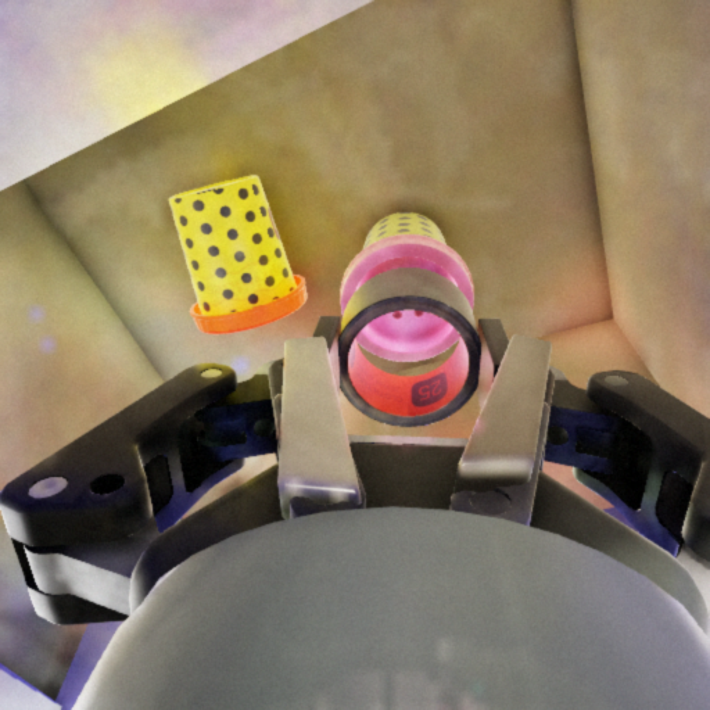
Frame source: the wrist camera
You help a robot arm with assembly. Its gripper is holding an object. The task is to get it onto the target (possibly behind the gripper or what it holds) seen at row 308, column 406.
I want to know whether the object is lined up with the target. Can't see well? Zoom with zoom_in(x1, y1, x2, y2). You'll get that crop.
zoom_in(300, 210, 570, 480)
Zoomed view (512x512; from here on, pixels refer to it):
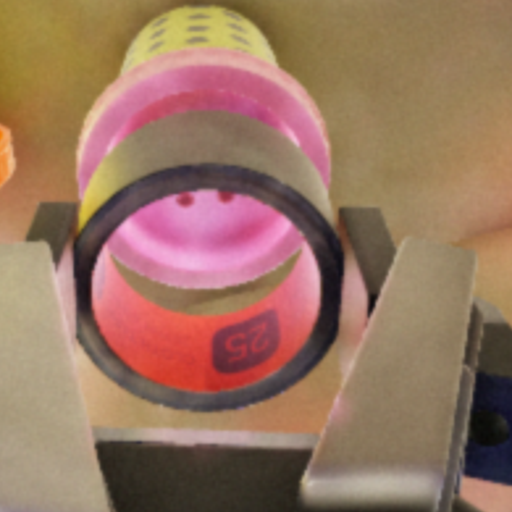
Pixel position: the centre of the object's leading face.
(204, 228)
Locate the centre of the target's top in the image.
(203, 186)
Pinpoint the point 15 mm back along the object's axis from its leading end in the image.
(204, 265)
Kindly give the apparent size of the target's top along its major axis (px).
252
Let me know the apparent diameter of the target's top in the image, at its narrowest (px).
221
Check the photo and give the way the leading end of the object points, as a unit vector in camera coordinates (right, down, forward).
[0.08, -0.46, 0.88]
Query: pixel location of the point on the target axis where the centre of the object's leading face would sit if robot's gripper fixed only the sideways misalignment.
(204, 232)
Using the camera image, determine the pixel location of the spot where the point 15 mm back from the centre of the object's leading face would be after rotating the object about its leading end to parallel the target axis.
(205, 272)
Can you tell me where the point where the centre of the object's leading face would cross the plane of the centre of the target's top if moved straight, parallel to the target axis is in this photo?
(202, 183)
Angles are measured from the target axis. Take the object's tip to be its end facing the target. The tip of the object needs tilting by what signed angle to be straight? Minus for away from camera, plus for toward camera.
+5°
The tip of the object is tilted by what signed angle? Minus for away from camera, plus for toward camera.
-5°
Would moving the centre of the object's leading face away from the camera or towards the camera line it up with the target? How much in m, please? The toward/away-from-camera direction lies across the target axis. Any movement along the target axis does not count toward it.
0.0008 m away
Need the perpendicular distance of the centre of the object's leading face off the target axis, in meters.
0.0008
